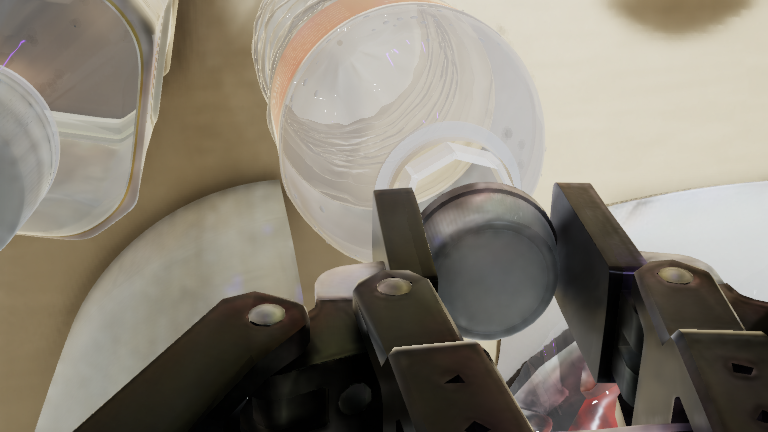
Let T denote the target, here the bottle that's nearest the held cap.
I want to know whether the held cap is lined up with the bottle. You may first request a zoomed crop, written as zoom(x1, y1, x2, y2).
zoom(340, 70, 660, 390)
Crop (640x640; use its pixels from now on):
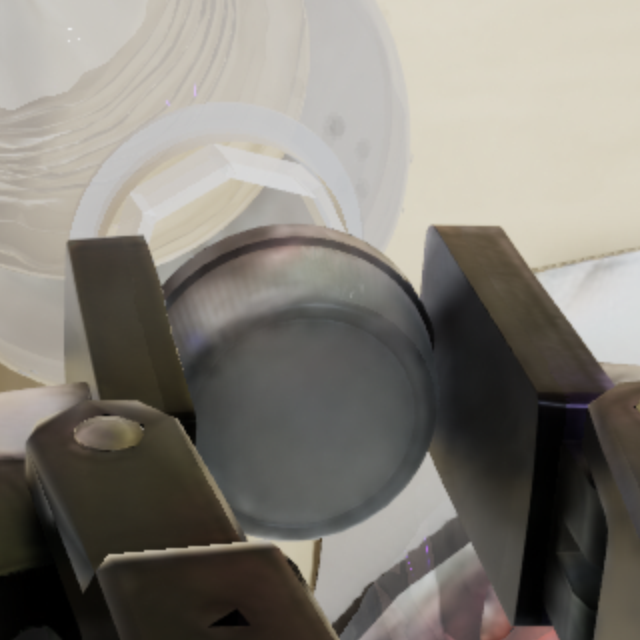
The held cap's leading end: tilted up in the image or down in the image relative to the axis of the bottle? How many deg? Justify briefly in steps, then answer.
Leading end at (281, 367)
10 mm back along its center line: (300, 416)
If it were straight, that would be at (310, 409)
The difference has a component of 7.3 px down in the image
At about 10.0 px/mm, that's 7.3 / 10.0 = 0.7 mm
Its tail end leans asin(0.7 / 10) = 4° that way, so its leading end points up in the image
So: 4 deg up
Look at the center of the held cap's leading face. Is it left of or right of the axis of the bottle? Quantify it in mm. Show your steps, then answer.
Leading end at (281, 367), bottle at (239, 285)
Gap along the axis ≈ 4.3 mm
Pushed straight on, it lands at (269, 350)
Its miss has a component of 31.6 px right
Scale that way ≈ 9.94 px/mm
Offset = 31.6 / 9.94 = 3.2 mm
So: 3.2 mm right
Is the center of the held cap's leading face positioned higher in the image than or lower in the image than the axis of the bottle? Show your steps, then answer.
Leading end at (281, 367), bottle at (239, 285)
Gap along the axis ≈ 4.3 mm
Pushed straight on, it lands at (269, 350)
Its miss has a component of 67.5 px down in the image
Scale that way ≈ 9.53 px/mm
Offset = 67.5 / 9.53 = 7.1 mm
So: lower
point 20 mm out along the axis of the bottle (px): (297, 363)
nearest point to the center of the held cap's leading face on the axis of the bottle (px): (251, 300)
